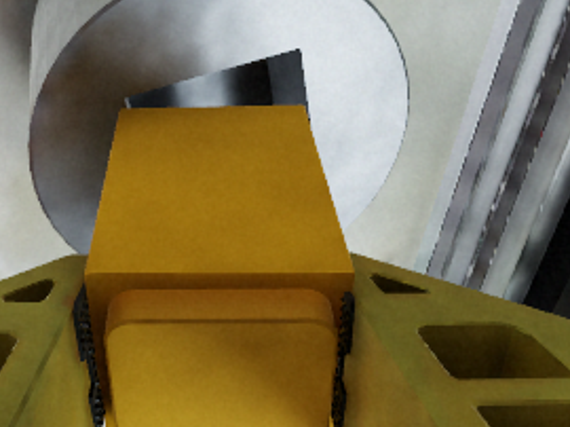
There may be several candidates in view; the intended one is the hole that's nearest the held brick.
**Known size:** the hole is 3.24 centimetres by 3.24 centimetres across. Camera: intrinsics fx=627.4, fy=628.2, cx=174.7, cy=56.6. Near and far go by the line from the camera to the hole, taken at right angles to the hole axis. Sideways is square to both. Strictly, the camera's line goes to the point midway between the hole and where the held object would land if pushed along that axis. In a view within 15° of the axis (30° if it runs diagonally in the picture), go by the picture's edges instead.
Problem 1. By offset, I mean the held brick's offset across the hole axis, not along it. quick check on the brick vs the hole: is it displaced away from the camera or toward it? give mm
away from the camera, 2.4 mm

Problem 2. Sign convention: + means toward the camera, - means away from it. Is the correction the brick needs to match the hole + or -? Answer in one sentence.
The correction is +.

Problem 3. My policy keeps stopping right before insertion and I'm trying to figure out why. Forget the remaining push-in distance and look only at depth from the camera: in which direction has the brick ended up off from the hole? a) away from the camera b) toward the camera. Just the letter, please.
a

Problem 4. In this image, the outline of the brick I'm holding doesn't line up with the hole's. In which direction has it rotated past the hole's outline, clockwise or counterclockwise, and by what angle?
Clockwise, 10°.

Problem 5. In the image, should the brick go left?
No

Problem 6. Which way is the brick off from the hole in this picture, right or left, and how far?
Left, 5.4 mm

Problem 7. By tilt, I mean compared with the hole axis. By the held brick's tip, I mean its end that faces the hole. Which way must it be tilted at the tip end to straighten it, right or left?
left

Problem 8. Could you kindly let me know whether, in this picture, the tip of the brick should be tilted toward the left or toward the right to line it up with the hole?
The tip should be tilted toward the left.

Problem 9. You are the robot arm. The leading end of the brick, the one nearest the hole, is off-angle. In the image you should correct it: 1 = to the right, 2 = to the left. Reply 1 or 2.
2
